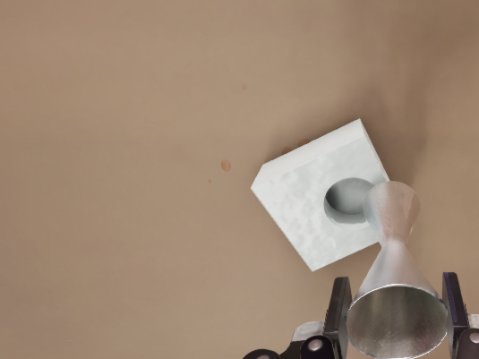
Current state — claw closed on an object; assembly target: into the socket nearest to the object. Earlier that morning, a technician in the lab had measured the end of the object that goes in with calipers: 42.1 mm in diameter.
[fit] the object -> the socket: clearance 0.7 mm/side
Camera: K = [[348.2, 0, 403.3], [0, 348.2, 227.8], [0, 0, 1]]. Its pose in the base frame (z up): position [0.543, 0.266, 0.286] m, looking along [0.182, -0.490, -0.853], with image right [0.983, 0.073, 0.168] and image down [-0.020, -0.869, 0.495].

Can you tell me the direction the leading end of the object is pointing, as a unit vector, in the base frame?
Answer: [0.12, 0.02, -0.99]
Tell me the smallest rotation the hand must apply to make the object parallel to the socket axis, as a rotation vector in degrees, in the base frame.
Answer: [-1, 7, 0]
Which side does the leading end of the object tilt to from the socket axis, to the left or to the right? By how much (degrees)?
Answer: right, 7 deg
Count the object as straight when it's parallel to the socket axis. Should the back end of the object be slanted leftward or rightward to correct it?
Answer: It should be slanted rightward.
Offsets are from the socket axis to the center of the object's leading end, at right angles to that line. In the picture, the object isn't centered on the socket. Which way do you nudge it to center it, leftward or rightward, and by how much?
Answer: Leftward, 27.4 mm
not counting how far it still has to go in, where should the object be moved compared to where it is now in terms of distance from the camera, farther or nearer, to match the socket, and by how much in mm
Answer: nearer, 3.8 mm
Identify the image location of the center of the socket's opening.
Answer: (353, 204)
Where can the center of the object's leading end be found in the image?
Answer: (391, 207)
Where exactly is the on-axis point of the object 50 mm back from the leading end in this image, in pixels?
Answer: (393, 244)
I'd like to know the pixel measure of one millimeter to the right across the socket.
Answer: 1.3
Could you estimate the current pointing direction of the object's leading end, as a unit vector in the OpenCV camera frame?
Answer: [-0.05, -0.51, 0.86]
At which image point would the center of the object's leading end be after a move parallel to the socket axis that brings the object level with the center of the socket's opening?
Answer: (390, 202)
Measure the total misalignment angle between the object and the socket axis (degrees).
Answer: 7 deg
